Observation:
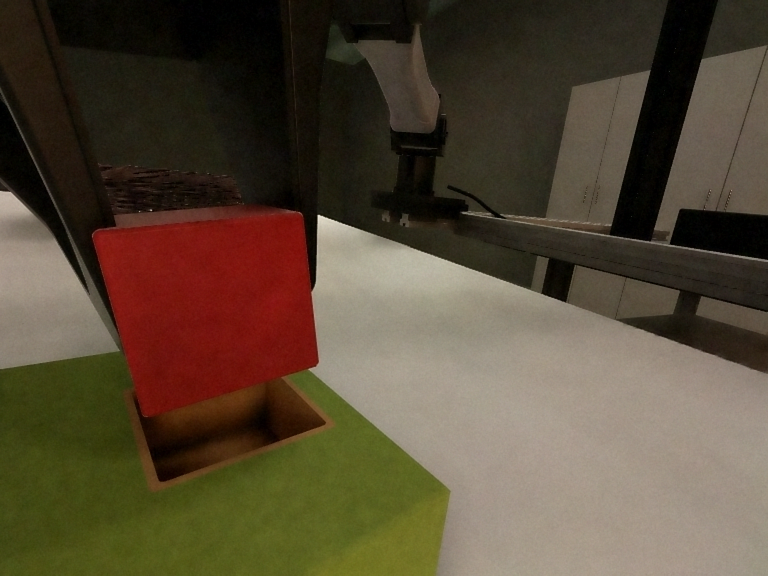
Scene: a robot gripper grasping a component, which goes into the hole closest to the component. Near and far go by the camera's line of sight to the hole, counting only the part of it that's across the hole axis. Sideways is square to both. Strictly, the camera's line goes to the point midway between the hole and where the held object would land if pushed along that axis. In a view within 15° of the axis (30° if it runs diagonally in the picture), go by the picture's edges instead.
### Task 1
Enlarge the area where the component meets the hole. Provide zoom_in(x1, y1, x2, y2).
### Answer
zoom_in(40, 156, 460, 576)
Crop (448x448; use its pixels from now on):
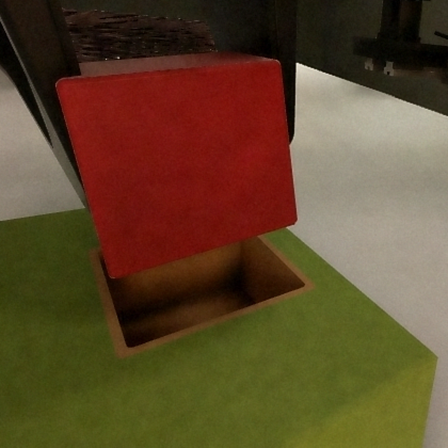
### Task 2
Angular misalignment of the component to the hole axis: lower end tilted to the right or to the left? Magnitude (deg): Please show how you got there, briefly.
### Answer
Lower end at (198, 215)
20 mm back along its center line: (179, 111)
If it were straight, that would be at (198, 110)
The difference has a component of 19.1 px to the left
At about 6.24 px/mm, that's 19.1 / 6.24 = 3.1 mm
Its upper end leans asin(3.1 / 20) = 9° that way, so its lower end points to the right
=> 9° right
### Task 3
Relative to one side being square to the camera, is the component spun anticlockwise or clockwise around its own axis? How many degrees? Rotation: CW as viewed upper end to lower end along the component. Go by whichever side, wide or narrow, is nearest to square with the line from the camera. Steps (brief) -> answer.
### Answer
Across its lower end, its midline runs from (110, 238) to (272, 195)
Square to the camera, that would run from (110, 234) to (273, 198)
So it's rolled about 5° anticlockwise
=> 5° anticlockwise
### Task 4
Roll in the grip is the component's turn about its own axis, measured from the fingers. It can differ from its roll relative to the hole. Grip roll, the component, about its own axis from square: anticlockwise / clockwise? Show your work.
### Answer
Across its lower end, its midline runs from (110, 238) to (272, 195)
Square in the fingers, that would run from (111, 243) to (268, 192)
So it's rolled about 8° clockwise
=> clockwise
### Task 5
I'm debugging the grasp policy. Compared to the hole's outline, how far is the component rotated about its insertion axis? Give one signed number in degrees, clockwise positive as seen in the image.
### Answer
8°
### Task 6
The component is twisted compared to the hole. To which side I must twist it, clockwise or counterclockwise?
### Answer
Counterclockwise
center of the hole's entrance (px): (199, 267)
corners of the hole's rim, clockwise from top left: (96, 251), (241, 220), (307, 285), (127, 349)
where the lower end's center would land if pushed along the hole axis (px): (198, 267)
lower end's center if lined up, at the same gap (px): (199, 215)
